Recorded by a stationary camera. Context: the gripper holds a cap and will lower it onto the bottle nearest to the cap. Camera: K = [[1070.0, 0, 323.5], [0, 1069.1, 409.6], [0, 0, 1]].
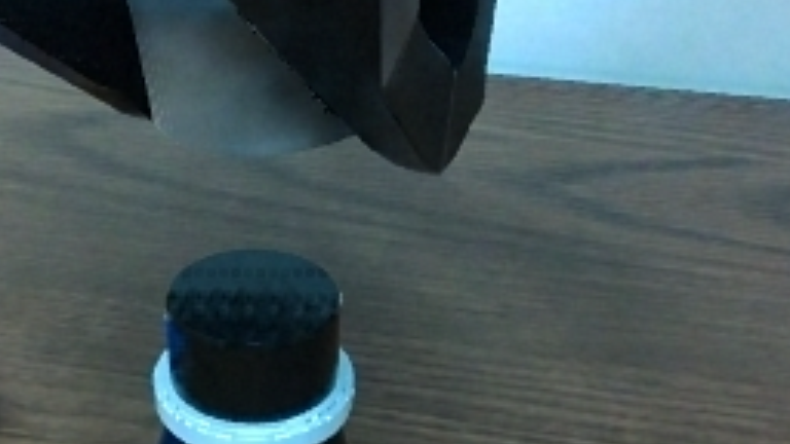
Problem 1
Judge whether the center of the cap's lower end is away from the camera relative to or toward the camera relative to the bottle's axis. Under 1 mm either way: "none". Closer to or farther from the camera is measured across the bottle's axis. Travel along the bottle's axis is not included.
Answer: toward
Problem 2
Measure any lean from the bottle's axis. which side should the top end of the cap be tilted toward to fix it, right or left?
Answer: right
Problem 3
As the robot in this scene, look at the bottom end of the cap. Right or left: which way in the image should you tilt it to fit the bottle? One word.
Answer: left
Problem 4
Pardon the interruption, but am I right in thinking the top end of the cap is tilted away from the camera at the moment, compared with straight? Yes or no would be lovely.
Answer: No
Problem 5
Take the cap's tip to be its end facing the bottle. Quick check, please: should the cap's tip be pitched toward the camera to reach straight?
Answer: Yes
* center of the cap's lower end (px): [279, 94]
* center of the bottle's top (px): [253, 293]
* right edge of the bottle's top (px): [343, 293]
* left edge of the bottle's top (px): [163, 292]
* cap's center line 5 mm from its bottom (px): [273, 53]
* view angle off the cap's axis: 65°
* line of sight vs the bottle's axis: 57°
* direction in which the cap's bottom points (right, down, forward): [0.11, 0.74, 0.66]
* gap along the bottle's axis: 31.4 mm
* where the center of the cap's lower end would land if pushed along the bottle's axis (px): [278, 313]
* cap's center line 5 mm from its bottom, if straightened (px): [279, 52]
